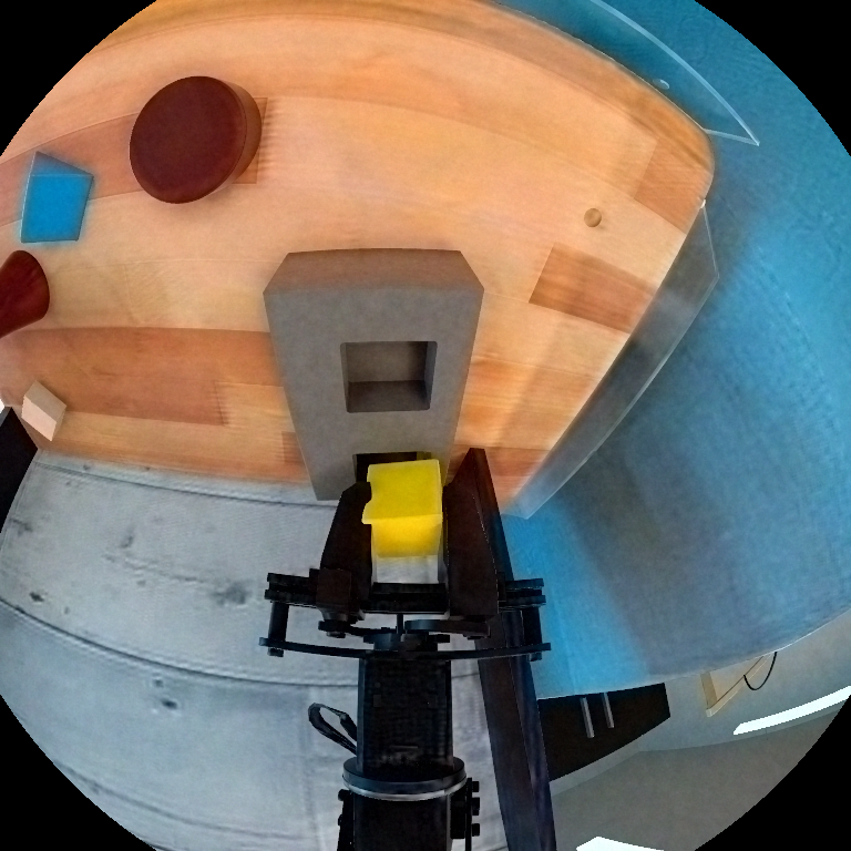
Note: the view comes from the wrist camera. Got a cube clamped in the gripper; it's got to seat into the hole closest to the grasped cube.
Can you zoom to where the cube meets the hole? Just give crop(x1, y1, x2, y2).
crop(320, 390, 500, 570)
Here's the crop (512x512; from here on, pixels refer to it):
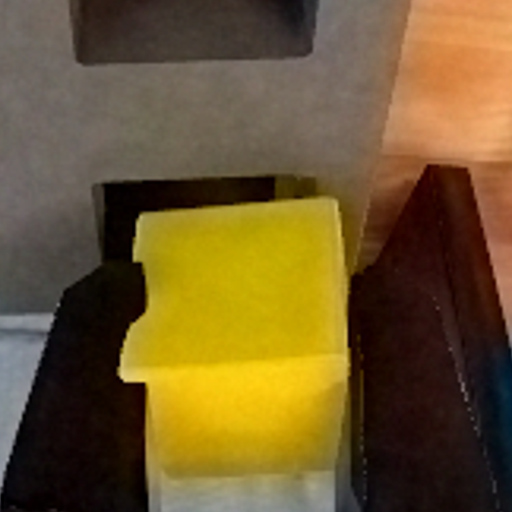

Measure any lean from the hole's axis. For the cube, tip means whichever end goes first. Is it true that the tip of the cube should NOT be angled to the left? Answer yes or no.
no

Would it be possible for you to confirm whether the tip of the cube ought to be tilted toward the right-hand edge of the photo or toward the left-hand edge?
It ought to be tilted toward the left-hand edge.

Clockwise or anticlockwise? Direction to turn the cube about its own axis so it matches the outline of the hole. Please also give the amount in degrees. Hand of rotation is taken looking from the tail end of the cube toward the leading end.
10.2° clockwise

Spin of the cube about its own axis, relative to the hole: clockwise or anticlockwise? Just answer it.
anticlockwise

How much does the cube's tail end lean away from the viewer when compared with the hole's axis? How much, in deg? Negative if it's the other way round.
-7.4

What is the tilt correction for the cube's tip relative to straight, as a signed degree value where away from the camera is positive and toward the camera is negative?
-7.4°

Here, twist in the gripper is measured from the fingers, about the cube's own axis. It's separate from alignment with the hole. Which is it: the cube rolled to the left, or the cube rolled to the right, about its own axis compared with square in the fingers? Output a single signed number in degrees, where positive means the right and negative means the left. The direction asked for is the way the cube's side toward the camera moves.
-8.8

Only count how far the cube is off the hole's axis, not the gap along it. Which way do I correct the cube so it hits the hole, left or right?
left

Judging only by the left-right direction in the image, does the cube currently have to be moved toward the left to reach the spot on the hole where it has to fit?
Yes

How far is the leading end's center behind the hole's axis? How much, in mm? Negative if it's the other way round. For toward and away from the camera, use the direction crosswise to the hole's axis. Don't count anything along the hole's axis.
0.7

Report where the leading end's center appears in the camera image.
[249, 266]

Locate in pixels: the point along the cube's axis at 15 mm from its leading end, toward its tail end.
[248, 348]

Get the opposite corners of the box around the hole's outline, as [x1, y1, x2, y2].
[90, 173, 297, 293]

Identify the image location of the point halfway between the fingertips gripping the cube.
[249, 299]

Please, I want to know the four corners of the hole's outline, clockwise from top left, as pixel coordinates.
[90, 182], [297, 173], [284, 284], [106, 293]

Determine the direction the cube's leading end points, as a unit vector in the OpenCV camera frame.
[-0.02, -0.64, 0.77]

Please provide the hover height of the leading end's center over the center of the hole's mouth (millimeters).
5.5

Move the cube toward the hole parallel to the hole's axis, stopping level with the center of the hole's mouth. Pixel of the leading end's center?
[246, 236]
